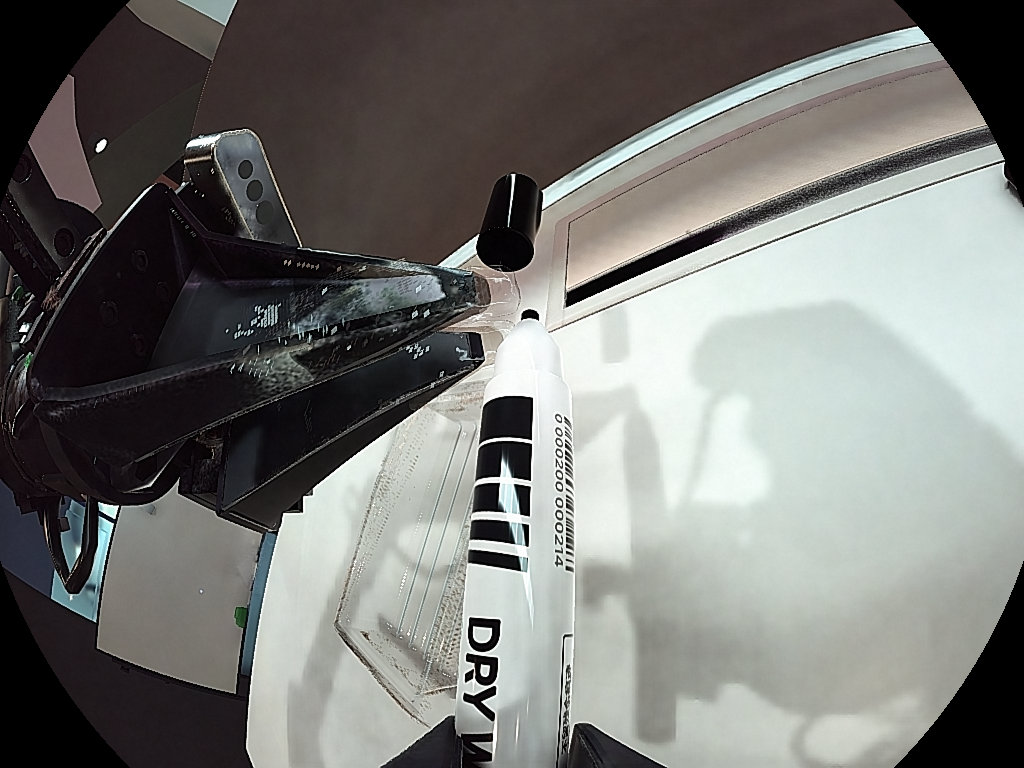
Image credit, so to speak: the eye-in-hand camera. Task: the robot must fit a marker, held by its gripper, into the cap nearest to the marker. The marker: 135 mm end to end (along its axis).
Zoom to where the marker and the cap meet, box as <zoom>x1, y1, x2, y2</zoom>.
<zoom>370, 220, 620, 470</zoom>
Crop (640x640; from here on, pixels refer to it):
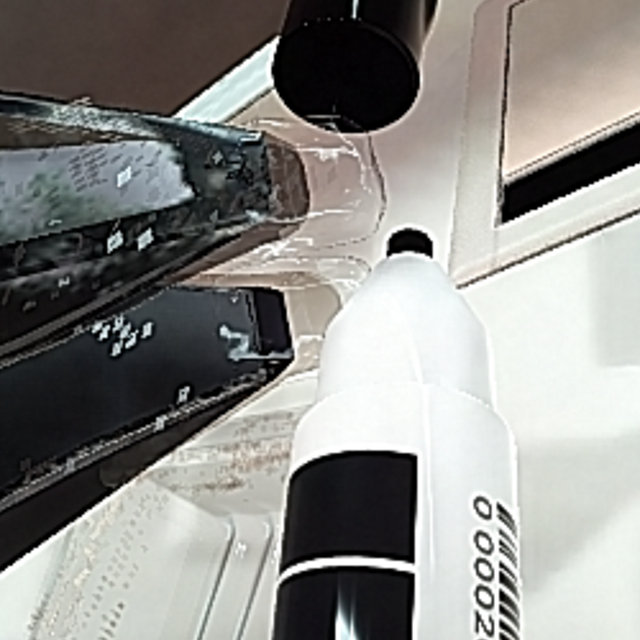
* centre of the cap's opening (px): (344, 79)
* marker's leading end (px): (410, 229)
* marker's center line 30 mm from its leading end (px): (400, 535)
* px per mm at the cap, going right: 9.9
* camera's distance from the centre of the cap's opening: 9.8 cm
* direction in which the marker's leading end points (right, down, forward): [0.05, -0.80, 0.60]
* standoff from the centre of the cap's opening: 20 mm
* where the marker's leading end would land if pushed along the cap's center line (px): (425, 86)
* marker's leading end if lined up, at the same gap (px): (317, 220)
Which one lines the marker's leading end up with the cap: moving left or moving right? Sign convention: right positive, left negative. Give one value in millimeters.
-8
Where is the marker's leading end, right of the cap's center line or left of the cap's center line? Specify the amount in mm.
right, 8 mm
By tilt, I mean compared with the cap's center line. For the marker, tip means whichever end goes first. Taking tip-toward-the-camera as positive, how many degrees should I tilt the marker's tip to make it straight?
5 degrees
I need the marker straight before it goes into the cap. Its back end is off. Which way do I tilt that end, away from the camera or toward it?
Away from the camera.
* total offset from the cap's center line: 8 mm
